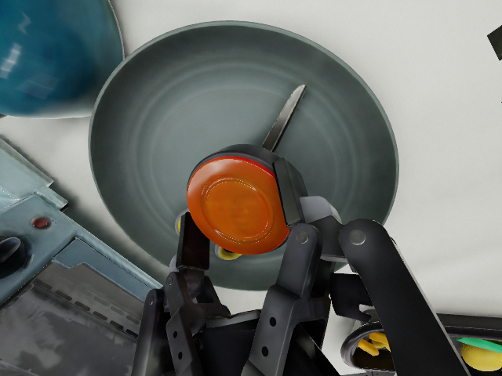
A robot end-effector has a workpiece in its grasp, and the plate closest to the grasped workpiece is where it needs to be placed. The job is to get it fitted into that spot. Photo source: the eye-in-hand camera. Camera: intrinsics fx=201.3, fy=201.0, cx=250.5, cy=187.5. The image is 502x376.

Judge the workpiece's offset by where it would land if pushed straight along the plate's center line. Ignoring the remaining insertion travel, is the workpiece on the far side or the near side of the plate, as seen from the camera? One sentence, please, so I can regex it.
It is on the near side.

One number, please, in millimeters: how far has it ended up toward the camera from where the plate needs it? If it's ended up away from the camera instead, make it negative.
+27.8 mm

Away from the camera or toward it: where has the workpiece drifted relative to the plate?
Toward it

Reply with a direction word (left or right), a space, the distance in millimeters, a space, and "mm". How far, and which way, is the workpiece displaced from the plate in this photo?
right 7.4 mm

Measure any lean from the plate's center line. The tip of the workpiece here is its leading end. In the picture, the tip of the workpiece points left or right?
right

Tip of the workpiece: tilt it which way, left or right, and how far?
13° to the left

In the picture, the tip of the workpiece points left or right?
right

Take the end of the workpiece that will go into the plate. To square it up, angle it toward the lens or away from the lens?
Toward the lens

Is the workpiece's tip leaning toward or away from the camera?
It's leaning away from the camera.
